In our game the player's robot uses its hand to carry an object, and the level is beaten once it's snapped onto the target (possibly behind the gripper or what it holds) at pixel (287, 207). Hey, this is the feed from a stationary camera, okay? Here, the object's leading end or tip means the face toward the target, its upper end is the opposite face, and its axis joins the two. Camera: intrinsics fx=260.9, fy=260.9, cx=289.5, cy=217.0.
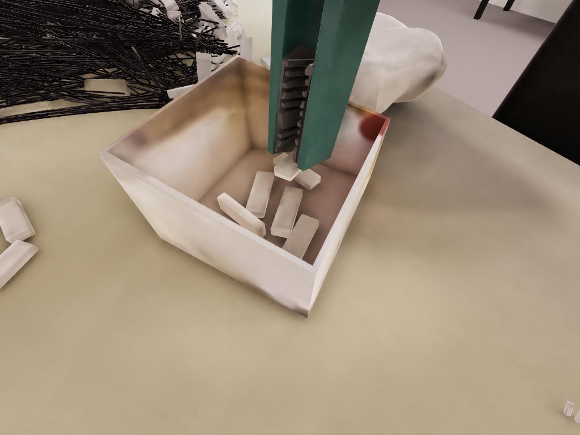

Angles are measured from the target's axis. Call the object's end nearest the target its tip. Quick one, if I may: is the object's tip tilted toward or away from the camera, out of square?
Toward

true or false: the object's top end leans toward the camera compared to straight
false

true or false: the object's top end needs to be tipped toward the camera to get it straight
true

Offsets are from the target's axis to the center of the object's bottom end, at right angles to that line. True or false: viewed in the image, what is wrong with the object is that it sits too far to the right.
True

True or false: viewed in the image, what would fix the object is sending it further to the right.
False

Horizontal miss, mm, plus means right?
4.9 mm

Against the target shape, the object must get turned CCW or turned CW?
CCW

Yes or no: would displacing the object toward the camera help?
Yes

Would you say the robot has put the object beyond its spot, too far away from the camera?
Yes

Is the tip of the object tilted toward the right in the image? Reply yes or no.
no

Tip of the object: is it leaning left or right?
Left.

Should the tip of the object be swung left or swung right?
It should be swung right.
